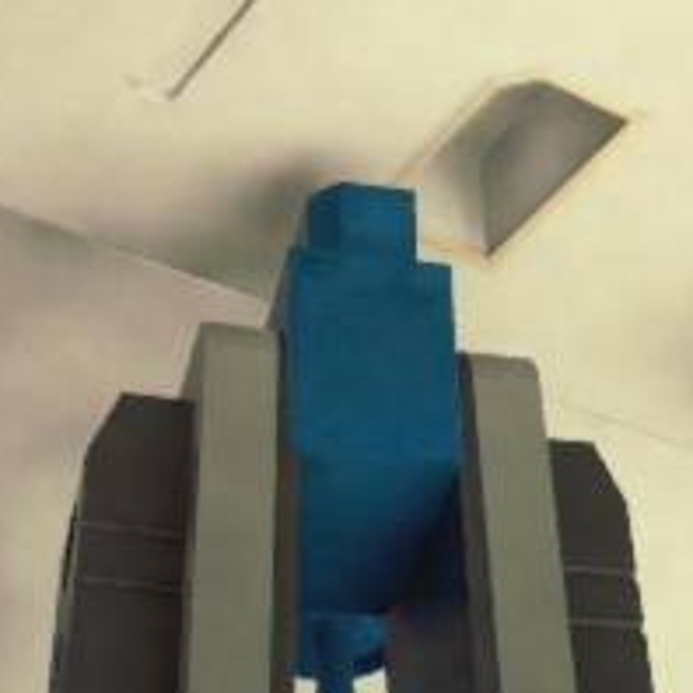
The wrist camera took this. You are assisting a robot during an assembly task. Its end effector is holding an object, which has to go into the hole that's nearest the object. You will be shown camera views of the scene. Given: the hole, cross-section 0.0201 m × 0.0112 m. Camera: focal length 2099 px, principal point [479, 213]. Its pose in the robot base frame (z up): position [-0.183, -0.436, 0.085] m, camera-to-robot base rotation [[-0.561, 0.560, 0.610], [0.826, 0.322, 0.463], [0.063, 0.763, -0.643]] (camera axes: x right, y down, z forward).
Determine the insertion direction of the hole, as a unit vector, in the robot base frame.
[0.00, 0.00, -1.00]
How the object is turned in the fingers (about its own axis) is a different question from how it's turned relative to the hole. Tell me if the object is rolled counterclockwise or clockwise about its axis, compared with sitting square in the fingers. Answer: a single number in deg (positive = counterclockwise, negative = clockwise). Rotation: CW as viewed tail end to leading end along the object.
0
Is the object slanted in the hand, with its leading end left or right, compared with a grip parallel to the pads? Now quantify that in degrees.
0°
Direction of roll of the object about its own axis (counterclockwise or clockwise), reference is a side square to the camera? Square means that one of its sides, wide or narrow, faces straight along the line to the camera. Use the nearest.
clockwise
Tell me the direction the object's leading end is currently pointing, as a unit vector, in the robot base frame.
[0.00, 0.01, -1.00]
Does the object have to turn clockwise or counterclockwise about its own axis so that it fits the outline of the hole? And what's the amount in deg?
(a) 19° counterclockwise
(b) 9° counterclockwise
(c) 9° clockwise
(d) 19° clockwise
d
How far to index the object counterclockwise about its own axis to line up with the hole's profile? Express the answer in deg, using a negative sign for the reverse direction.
-19
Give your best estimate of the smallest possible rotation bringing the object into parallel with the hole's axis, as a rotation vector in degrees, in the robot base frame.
[-1, 0, 0]
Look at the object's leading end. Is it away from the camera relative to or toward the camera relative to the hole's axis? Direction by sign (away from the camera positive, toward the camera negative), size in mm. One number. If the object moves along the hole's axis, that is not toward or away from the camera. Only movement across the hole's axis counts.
1
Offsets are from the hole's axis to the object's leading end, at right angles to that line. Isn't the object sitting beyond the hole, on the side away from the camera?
Yes
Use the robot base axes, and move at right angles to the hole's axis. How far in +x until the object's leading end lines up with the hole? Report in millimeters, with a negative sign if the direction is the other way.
-8
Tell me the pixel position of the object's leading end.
[341, 252]
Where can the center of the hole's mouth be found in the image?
[499, 170]
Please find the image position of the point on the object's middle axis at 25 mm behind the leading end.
[345, 525]
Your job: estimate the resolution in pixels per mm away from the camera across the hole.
8.2
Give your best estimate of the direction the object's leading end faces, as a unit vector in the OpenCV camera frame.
[-0.05, -0.76, 0.65]
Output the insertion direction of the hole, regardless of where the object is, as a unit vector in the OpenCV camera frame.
[-0.06, -0.76, 0.64]
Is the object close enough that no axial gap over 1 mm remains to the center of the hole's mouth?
no
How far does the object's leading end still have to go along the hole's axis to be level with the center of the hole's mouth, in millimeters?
7 mm
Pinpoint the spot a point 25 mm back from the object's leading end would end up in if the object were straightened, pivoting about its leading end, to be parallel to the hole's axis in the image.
[348, 526]
